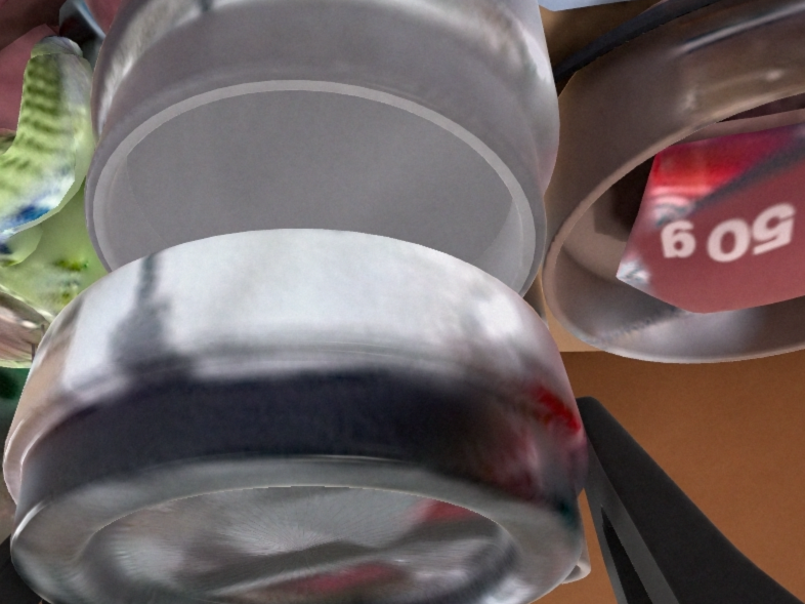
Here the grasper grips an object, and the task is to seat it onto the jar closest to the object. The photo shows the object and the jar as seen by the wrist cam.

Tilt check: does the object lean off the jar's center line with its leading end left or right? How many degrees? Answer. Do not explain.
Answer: Left, 5 degrees
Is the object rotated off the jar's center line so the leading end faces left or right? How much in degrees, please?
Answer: Left, 5 degrees
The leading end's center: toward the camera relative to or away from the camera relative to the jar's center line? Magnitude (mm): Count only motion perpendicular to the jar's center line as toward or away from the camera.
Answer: Away, 8 mm
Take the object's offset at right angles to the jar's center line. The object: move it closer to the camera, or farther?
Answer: Closer
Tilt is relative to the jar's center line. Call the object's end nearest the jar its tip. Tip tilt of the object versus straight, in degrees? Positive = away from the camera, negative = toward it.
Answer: +7°
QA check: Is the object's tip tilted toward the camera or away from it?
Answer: The tip is tilted 7° away from the camera.
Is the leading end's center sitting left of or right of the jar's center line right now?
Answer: Right
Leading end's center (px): [302, 415]
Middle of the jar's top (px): [312, 266]
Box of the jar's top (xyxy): [82, 72, 548, 373]
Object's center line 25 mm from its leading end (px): [302, 564]
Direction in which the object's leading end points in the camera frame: [-0.03, -0.77, 0.64]
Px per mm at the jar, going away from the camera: 3.4
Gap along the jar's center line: 26 mm
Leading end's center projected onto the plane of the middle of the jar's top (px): [313, 292]
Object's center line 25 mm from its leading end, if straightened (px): [287, 569]
